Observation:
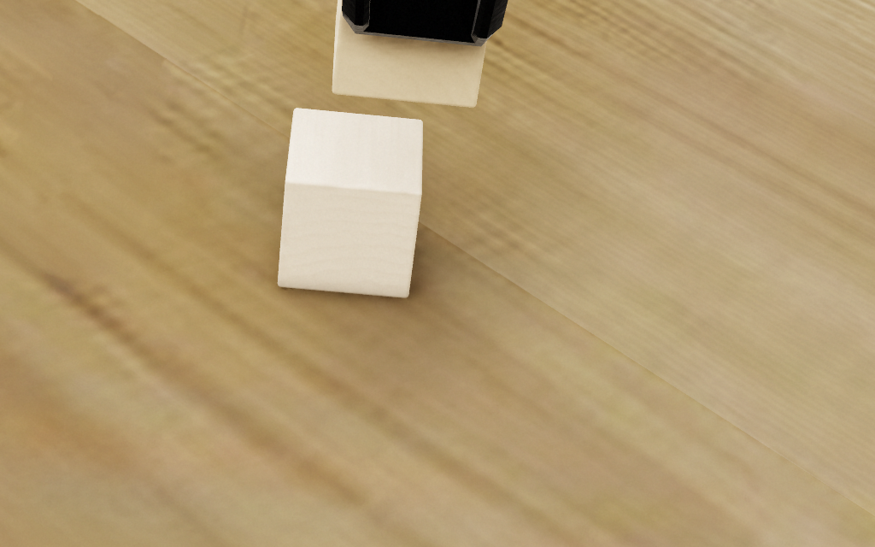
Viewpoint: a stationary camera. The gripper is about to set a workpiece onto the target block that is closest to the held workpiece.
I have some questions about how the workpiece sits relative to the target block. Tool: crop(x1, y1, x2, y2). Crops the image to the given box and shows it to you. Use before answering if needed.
crop(150, 0, 550, 400)
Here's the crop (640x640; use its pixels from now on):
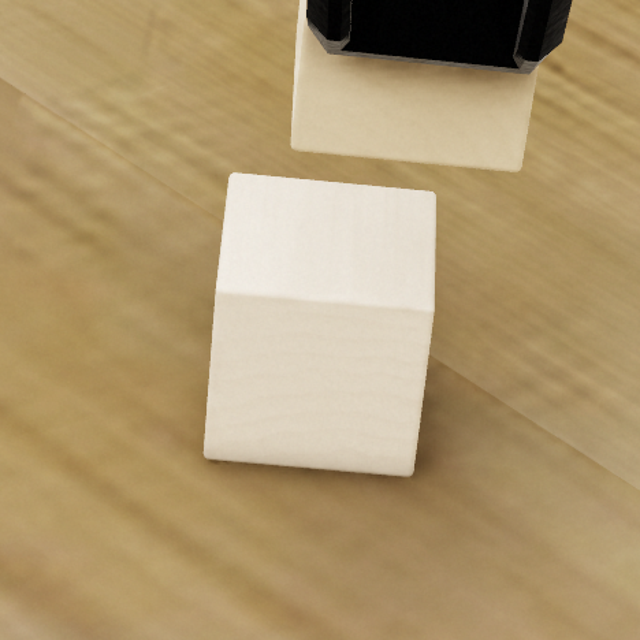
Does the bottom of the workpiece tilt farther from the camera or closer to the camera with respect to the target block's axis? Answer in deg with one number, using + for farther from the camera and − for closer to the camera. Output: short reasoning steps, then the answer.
Bottom at (405, 102)
10 mm back along its center line: (415, 32)
If it were straight, that would be at (414, 31)
The difference has a component of 0.6 px closer to the camera
At about 4.08 px/mm, that's 0.6 / 4.08 = 0.1 mm
Its rear end leans asin(0.1 / 10) = 1° that way, so its bottom points farther from the camera
=> 1
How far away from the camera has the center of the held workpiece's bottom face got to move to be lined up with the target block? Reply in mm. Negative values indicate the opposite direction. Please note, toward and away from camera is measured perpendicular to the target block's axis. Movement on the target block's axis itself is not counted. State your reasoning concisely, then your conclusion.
Bottom at (405, 102), target block at (329, 237)
Gap along the axis ≈ 26.0 mm
Pushed straight on, it lands at (385, 274)
Its miss has a component of 31.0 px closer to the camera
Scale that way ≈ 4.29 px/mm
Offset = 31.0 / 4.29 = 7.2 mm
=> 7.2
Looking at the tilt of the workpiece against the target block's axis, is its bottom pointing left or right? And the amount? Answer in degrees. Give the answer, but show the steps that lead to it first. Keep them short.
Bottom at (405, 102)
10 mm back along its center line: (415, 32)
If it were straight, that would be at (414, 31)
The difference has a component of 1.3 px right
At about 8.2 px/mm, that's 1.3 / 8.2 = 0.2 mm
Its rear end leans asin(0.2 / 10) = 1° that way, so its bottom points left
=> left, 1°
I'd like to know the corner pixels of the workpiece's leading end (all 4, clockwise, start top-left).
(296, 32), (514, 54), (521, 175), (289, 152)
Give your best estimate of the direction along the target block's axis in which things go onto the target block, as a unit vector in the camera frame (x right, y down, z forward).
[-0.11, 0.79, 0.60]
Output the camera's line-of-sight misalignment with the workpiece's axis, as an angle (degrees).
58°
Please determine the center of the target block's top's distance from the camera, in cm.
39.6 cm
